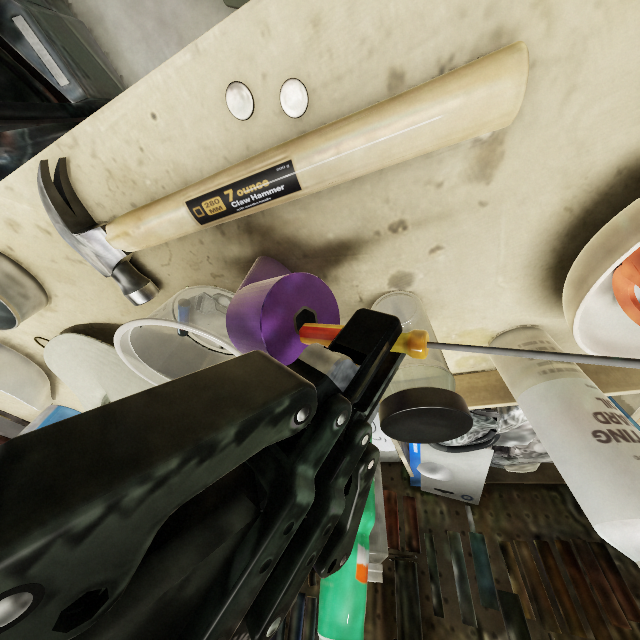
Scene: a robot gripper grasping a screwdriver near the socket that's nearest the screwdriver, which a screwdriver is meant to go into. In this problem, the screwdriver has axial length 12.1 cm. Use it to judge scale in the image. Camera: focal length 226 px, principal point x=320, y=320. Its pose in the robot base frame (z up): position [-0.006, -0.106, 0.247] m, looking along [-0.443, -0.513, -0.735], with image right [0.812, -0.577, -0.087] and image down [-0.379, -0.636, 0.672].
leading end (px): x=304, y=333
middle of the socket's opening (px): x=306, y=321
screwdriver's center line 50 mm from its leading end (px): x=398, y=342
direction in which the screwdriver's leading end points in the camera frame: [-0.81, -0.04, 0.58]
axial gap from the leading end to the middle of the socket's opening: 2 mm
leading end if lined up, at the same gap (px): x=308, y=321
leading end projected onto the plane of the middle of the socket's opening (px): x=302, y=333

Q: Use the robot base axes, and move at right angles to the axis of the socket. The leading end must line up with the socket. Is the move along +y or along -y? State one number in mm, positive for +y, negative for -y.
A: 2

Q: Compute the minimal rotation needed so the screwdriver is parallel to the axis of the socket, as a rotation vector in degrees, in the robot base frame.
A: [-6, -7, 10]

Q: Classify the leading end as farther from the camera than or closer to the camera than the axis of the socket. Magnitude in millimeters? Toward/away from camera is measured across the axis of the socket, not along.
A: closer, 2 mm

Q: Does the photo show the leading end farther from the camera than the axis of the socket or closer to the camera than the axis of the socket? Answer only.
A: closer

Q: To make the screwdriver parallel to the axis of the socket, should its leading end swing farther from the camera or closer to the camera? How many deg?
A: farther, 13.6°

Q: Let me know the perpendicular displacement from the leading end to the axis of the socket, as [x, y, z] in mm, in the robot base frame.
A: [3.2, 2.3, -5.5]
